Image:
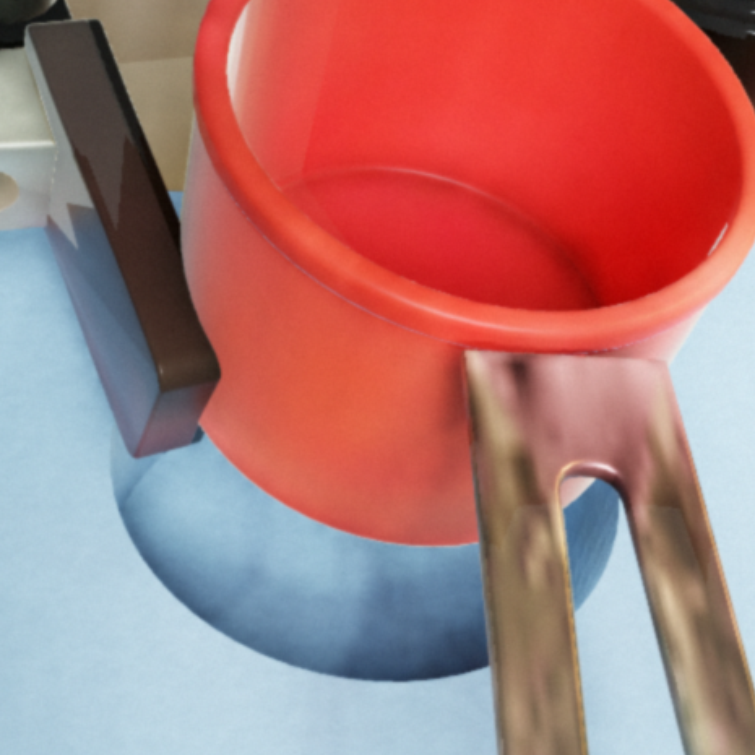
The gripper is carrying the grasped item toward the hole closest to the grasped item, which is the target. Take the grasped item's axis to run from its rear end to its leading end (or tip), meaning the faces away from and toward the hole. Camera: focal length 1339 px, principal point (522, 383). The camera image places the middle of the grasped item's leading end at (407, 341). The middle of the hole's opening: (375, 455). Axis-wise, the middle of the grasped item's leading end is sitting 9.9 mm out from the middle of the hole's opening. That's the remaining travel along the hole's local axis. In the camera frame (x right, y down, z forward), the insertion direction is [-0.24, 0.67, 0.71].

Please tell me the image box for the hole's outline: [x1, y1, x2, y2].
[109, 279, 619, 681]
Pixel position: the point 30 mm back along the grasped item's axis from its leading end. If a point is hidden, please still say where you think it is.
(479, 145)
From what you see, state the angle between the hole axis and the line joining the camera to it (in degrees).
40.2°
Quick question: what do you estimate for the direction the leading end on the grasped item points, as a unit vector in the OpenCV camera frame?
[-0.28, 0.55, 0.78]
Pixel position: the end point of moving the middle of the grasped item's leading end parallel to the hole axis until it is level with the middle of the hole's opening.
(391, 402)
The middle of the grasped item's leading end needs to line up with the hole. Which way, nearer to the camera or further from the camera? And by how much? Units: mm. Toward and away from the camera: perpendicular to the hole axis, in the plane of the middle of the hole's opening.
nearer, 8.0 mm
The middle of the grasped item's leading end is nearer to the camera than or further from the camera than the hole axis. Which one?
further
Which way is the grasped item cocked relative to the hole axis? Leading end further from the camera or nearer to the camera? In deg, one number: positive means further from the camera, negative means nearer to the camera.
7.4
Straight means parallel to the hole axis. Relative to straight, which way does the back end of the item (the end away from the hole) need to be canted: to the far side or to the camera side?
Far side
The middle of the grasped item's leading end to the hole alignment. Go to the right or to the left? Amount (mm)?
left, 0.3 mm
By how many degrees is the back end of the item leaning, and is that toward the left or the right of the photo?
3.6°, toward the right.
